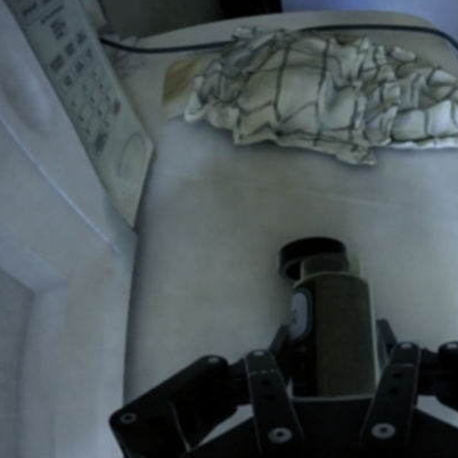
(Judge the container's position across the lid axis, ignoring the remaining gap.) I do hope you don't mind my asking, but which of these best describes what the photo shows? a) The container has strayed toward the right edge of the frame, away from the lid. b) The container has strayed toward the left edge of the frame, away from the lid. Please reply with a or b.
a
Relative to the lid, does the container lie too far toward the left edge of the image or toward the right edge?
It lies too far toward the right edge.
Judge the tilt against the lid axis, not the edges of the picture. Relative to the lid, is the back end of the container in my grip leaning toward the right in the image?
No
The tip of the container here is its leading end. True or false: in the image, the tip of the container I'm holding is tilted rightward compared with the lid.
True
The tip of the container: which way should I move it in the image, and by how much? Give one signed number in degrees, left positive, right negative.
6°
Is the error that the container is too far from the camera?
No
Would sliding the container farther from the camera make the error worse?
No
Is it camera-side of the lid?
Yes.
